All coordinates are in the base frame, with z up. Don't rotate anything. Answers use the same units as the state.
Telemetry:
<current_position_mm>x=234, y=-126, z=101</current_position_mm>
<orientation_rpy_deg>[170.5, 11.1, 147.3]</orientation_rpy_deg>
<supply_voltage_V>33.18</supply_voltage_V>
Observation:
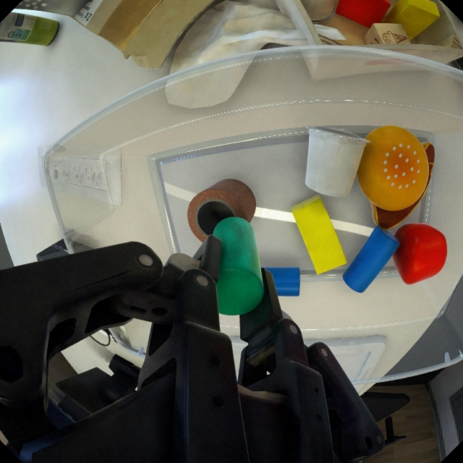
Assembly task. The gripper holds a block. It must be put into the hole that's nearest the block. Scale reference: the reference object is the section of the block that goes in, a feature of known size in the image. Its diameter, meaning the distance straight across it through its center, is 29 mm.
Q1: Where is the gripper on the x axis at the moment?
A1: 234
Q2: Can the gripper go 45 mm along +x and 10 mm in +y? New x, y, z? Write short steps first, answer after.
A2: Now at x=234, y=-126, z=101
Move by x=45, y=10, z=0
x: 234 + 45 = 279
y: -126 + 10 = -116
z: 101 + 0 = 101
Answer: x=279, y=-116, z=101
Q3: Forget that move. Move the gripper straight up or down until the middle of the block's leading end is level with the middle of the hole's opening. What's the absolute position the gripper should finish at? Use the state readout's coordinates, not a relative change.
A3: x=234, y=-126, z=84
